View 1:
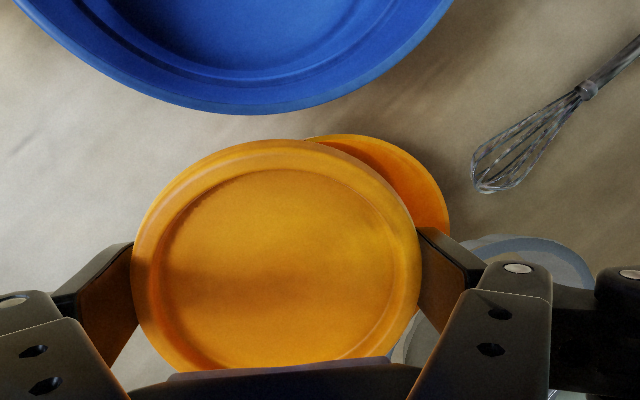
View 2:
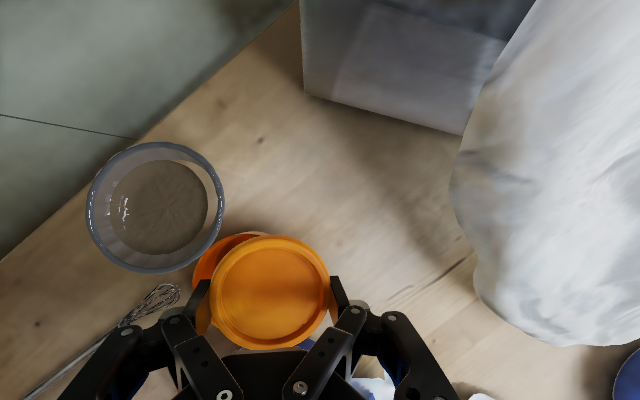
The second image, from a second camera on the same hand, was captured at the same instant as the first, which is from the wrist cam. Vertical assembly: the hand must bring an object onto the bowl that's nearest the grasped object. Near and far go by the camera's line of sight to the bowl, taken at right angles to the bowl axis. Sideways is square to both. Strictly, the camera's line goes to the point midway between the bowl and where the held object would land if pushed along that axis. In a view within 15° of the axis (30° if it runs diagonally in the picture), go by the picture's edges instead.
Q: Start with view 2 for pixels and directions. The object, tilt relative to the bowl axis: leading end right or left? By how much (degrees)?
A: left, 5 degrees
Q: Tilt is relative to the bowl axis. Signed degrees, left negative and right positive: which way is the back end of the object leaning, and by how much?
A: +5°
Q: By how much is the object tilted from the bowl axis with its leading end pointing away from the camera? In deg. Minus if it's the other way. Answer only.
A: 3
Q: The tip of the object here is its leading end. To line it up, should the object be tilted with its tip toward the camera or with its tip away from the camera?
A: Tilt it 3° with its tip toward the camera.
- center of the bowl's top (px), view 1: (336,254)
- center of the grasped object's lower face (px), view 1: (280,277)
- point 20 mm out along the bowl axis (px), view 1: (354,286)
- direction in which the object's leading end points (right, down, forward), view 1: [-0.10, -0.33, 0.94]
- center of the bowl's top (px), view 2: (247,286)
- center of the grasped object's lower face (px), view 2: (272,292)
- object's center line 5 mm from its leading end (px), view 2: (271,295)
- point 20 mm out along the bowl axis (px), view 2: (240,299)
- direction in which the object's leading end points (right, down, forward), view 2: [-0.14, -0.11, 0.98]
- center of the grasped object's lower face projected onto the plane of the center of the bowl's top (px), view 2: (273,285)
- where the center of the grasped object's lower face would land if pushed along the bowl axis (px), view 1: (276,261)
